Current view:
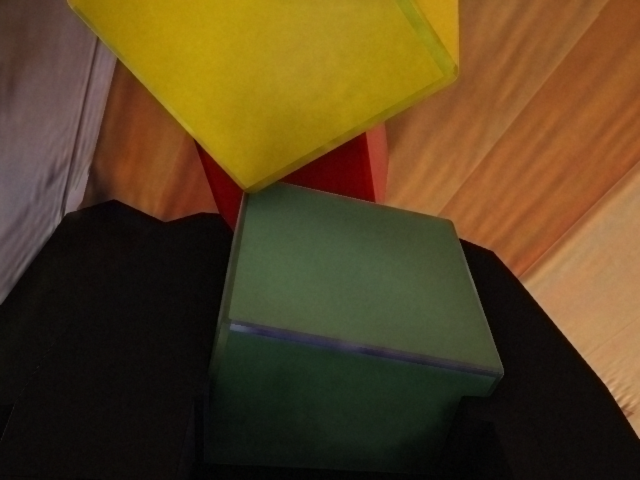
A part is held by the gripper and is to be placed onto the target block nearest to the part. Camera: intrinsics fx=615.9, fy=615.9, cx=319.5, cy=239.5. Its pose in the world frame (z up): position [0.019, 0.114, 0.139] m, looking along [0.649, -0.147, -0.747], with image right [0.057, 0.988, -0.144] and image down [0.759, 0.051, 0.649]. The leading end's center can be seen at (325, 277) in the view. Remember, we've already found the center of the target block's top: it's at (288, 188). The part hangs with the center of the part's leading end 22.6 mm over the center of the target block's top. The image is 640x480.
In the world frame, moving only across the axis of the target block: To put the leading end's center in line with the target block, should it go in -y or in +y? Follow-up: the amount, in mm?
-y, 10.0 mm
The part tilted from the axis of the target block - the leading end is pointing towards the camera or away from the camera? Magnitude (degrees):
Away, 7°
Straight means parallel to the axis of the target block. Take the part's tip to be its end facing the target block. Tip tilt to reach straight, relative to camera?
7° toward the camera.
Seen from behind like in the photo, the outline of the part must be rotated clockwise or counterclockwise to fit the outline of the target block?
counterclockwise
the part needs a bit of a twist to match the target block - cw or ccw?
ccw
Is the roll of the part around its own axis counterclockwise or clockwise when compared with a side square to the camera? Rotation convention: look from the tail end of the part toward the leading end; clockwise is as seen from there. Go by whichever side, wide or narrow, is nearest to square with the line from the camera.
Clockwise
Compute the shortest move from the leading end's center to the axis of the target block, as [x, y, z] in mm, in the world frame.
[0.6, -10.0, 0.0]
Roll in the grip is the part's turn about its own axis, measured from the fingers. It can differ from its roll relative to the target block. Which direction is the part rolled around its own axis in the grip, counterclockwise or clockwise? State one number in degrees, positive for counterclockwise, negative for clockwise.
-9
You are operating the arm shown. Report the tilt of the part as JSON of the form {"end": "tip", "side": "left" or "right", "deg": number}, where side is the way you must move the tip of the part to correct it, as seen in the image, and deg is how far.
{"end": "tip", "side": "right", "deg": 7}
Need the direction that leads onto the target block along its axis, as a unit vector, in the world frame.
[0.00, 0.00, -1.00]
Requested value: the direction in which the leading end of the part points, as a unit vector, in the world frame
[0.09, -0.16, -0.98]
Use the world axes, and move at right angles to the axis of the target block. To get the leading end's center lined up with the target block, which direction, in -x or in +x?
+x
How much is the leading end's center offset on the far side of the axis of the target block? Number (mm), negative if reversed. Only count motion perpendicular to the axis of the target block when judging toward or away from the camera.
-3.2
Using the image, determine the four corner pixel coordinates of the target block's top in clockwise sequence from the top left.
(184, 122), (361, 108), (380, 248), (230, 252)
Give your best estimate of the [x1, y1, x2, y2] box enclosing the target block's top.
[184, 108, 380, 252]
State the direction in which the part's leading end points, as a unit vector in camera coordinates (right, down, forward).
[-0.01, -0.58, 0.81]
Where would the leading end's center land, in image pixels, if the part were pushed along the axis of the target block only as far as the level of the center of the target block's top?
(343, 188)
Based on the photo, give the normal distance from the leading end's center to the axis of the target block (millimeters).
10.0 mm
